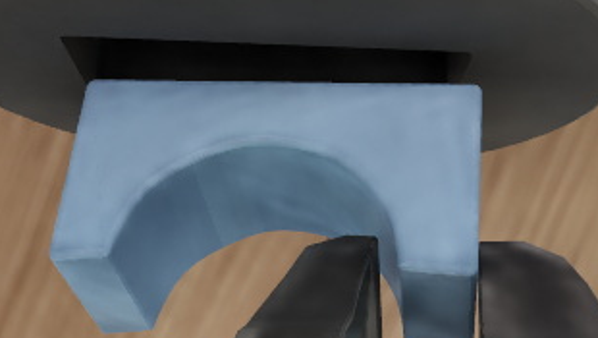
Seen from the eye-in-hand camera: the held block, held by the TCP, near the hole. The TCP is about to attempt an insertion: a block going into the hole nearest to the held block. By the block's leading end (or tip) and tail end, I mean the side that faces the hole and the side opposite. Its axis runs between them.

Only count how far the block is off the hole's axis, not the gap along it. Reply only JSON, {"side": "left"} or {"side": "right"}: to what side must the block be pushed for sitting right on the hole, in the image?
{"side": "left"}
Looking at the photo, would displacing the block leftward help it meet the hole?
Yes
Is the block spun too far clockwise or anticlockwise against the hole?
anticlockwise
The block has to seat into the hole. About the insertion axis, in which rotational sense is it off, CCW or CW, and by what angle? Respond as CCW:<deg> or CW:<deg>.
CCW:8
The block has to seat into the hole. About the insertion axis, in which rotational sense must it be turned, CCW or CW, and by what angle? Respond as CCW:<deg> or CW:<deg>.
CW:8
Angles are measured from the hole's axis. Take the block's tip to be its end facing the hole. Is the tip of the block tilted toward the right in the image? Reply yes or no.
yes
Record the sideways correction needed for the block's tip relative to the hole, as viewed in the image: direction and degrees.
Left, 5°
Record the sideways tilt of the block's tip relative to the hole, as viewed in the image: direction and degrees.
Right, 5°
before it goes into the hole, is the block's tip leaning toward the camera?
no
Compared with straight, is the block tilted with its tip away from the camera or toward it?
It's tilted with its tip away from the camera.
